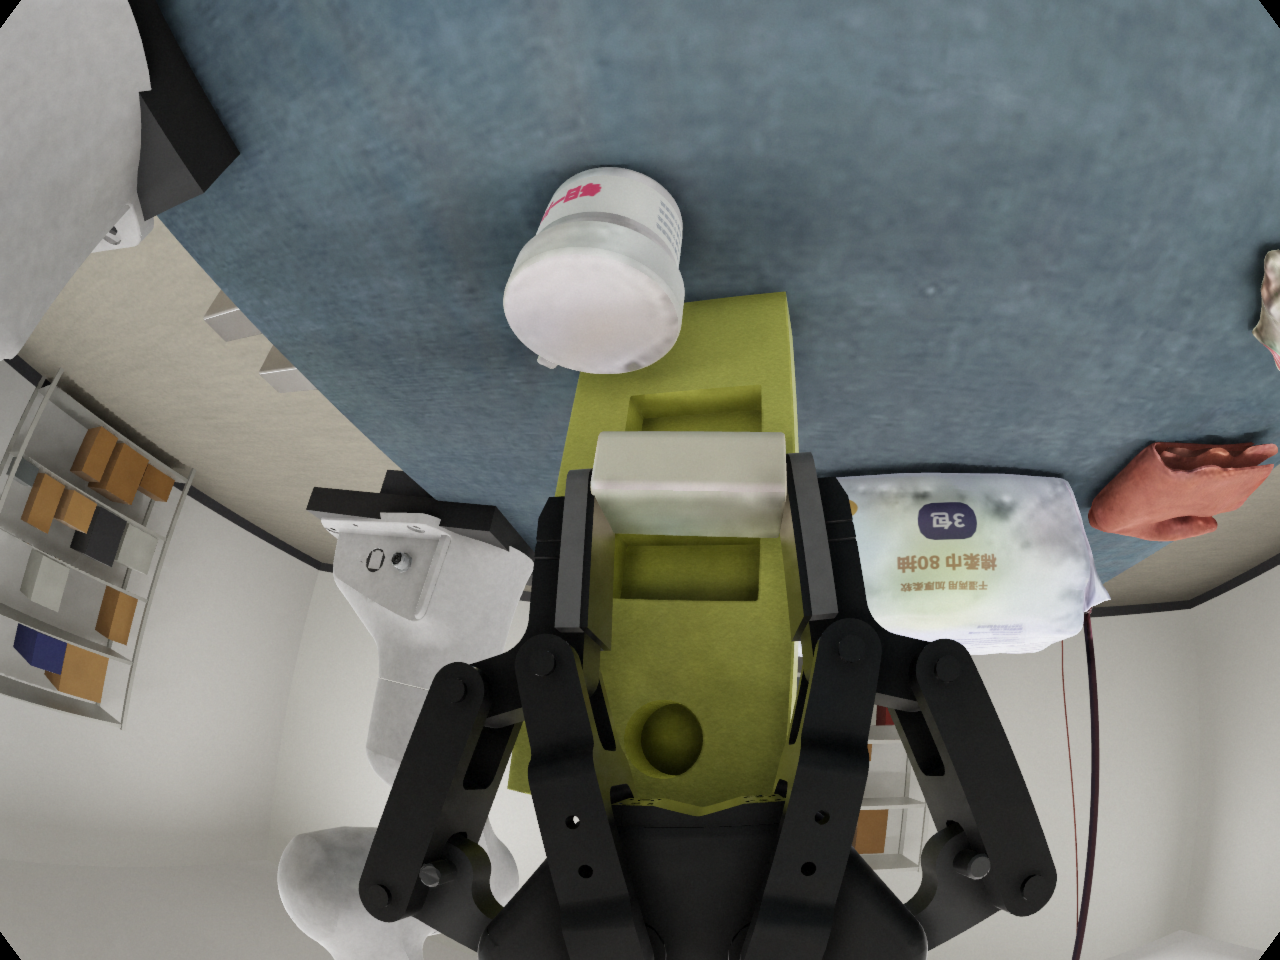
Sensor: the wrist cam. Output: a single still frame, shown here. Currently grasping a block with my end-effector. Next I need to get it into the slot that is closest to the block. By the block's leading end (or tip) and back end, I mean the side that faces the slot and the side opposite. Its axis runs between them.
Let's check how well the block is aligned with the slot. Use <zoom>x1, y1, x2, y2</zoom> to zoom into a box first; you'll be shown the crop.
<zoom>560, 340, 930, 710</zoom>
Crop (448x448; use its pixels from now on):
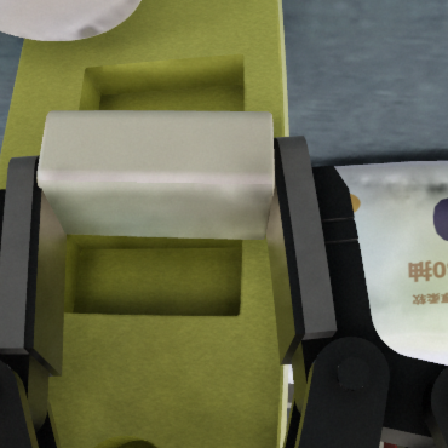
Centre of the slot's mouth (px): x=145, y=270
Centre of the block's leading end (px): x=165, y=204
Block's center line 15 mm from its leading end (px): x=159, y=171
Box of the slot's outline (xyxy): [50, 225, 243, 316]
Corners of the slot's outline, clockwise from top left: x=61, y=229, x=243, y=225, x=239, y=316, x=50, y=312
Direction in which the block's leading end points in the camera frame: [0.16, 0.47, 0.87]
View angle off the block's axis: 25 deg
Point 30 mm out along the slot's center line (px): x=108, y=224
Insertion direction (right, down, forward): [0.31, 0.45, 0.84]
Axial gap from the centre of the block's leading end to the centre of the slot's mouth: 25.8 mm
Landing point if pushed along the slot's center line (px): x=188, y=247

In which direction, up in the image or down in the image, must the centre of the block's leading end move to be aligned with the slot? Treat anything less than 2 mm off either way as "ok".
Down

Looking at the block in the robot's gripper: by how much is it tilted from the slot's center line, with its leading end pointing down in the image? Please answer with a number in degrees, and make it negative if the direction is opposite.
0

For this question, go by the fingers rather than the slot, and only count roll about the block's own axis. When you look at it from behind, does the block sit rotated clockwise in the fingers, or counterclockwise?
clockwise

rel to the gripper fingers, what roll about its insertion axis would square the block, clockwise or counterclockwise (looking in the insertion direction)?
counterclockwise

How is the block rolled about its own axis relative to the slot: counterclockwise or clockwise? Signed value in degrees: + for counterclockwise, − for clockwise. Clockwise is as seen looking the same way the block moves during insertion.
+1

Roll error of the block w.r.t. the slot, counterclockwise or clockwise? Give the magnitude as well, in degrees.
1 deg counterclockwise

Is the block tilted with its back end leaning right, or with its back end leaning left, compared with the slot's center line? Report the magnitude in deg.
9 deg right

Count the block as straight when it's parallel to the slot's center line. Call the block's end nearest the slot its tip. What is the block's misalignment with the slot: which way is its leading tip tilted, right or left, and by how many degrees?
Left, 9 degrees
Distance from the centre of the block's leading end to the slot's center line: 11.9 mm
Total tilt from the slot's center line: 9 deg
